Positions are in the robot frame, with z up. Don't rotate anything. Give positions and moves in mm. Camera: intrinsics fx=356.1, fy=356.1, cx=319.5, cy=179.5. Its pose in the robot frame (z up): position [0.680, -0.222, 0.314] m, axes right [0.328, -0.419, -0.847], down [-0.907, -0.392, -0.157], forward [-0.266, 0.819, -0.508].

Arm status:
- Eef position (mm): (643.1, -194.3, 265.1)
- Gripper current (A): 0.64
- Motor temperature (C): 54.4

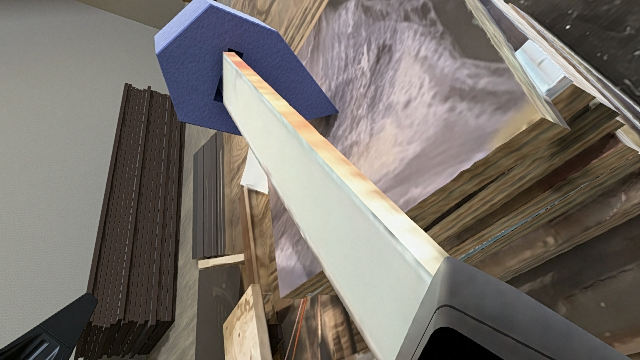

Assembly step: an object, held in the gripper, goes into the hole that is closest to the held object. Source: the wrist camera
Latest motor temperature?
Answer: 54.4 C
